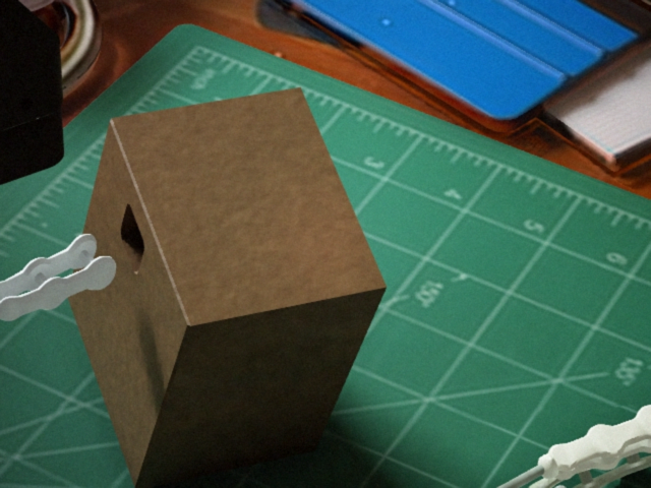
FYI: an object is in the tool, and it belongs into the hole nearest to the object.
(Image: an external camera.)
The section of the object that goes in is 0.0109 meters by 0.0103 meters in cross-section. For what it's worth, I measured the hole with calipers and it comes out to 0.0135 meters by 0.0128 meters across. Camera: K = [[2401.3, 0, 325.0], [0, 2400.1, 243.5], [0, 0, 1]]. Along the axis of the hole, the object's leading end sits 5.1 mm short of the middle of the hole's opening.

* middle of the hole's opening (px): (132, 239)
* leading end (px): (105, 256)
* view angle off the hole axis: 73 deg
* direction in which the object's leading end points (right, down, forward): [0.80, -0.35, 0.49]
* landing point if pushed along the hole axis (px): (127, 252)
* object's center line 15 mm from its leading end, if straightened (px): (42, 268)
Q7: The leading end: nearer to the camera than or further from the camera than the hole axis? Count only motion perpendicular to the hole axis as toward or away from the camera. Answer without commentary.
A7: further
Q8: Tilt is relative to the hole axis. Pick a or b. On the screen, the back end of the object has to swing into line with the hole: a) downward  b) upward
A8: b
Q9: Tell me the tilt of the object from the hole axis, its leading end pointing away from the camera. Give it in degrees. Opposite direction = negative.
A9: 9
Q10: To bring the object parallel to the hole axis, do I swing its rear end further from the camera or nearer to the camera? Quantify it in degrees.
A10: 9 deg further
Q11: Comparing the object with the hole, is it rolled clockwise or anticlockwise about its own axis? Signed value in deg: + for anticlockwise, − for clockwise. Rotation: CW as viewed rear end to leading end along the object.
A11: 11
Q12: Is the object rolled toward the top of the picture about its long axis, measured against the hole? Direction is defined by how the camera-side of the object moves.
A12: yes
